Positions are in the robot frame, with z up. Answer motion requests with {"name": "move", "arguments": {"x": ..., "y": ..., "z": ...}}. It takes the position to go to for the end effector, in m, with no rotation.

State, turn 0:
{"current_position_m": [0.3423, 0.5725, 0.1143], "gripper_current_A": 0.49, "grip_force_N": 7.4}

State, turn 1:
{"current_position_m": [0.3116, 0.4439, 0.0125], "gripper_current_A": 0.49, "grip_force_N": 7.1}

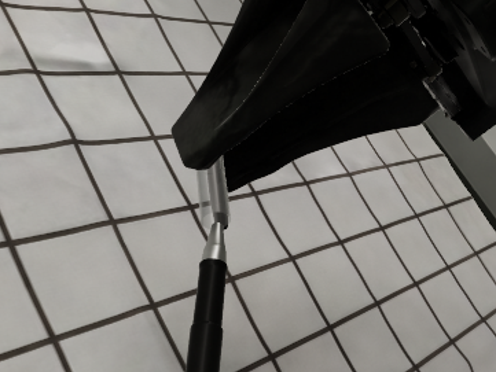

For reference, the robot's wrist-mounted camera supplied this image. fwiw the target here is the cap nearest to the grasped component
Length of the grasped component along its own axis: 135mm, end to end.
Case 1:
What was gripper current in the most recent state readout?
0.49 A
